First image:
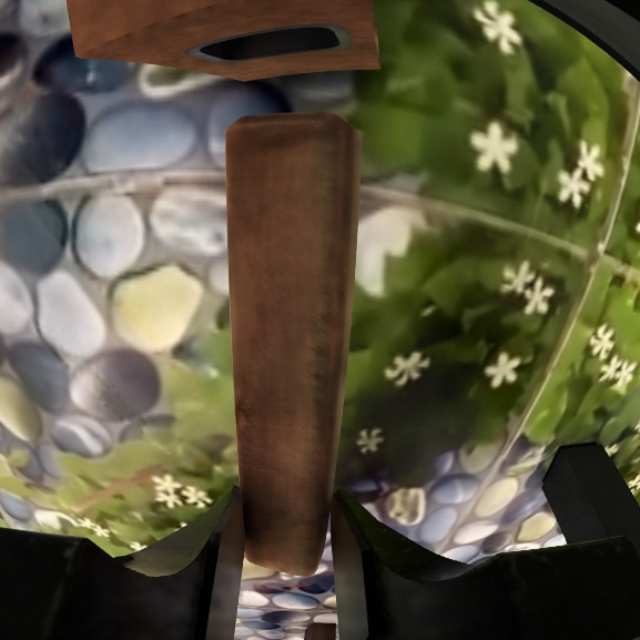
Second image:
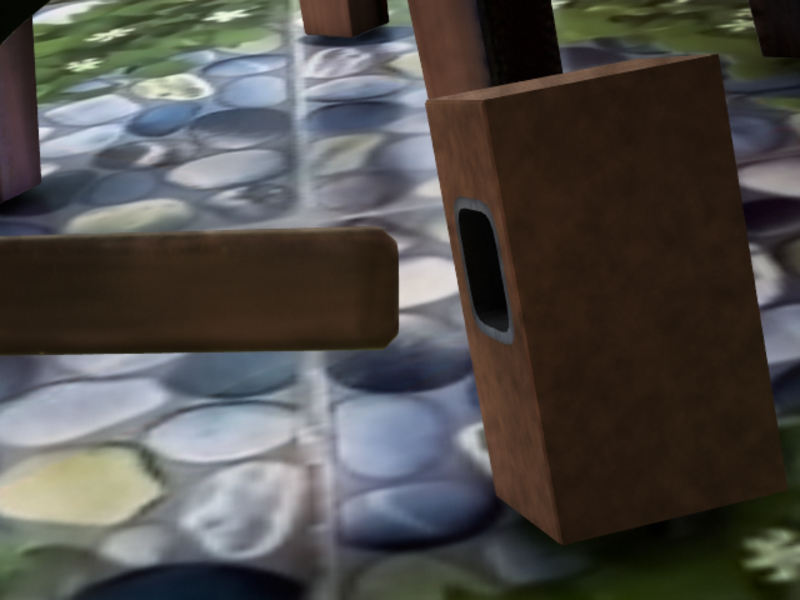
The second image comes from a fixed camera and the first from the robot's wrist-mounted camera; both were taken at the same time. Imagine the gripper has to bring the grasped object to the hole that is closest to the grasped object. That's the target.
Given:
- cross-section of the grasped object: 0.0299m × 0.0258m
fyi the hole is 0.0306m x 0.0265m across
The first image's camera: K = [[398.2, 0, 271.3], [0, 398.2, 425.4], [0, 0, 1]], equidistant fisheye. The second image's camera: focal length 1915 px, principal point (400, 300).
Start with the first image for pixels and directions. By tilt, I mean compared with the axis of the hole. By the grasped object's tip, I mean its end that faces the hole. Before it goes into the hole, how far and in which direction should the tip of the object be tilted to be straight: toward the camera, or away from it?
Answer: 9.5° toward the camera
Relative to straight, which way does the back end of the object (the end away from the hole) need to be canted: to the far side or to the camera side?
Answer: Far side
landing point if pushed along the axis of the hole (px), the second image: (486, 266)
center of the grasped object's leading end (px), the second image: (391, 286)
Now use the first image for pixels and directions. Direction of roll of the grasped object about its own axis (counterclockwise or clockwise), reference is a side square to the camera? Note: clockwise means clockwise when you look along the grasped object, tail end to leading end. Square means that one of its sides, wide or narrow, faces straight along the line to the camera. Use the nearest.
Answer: counterclockwise
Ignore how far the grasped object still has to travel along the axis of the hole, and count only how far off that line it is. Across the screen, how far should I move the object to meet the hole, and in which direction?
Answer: 3.2 mm to the left
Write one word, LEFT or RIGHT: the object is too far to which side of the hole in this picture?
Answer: RIGHT
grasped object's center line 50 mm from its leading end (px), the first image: (293, 310)
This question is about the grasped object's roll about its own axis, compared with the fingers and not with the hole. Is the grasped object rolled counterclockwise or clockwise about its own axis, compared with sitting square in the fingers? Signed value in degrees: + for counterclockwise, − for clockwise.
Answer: 16.6
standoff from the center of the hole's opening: 21.4 mm
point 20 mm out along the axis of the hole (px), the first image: (282, 117)
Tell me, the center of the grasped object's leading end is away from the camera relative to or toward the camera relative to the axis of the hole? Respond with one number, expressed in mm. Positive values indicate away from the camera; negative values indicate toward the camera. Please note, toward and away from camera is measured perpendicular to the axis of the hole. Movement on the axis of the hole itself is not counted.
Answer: -1.6
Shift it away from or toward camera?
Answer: Away
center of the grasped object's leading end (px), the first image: (296, 121)
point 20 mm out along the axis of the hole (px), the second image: (395, 288)
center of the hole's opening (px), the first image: (272, 44)
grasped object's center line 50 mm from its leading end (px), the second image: (156, 289)
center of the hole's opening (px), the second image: (482, 269)
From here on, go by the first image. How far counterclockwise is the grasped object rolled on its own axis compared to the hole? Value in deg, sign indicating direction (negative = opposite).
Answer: 2.8
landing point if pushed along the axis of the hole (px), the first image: (286, 41)
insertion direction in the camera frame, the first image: [-0.12, -0.74, -0.66]
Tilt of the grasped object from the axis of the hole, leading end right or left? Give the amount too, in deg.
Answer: right, 6.7 deg
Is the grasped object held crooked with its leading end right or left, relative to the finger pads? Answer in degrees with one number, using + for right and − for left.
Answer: 0.4
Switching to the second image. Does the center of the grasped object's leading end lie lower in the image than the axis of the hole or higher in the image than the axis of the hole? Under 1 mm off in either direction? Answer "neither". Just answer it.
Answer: neither
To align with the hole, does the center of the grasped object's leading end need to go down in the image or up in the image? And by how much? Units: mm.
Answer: down, 0.4 mm
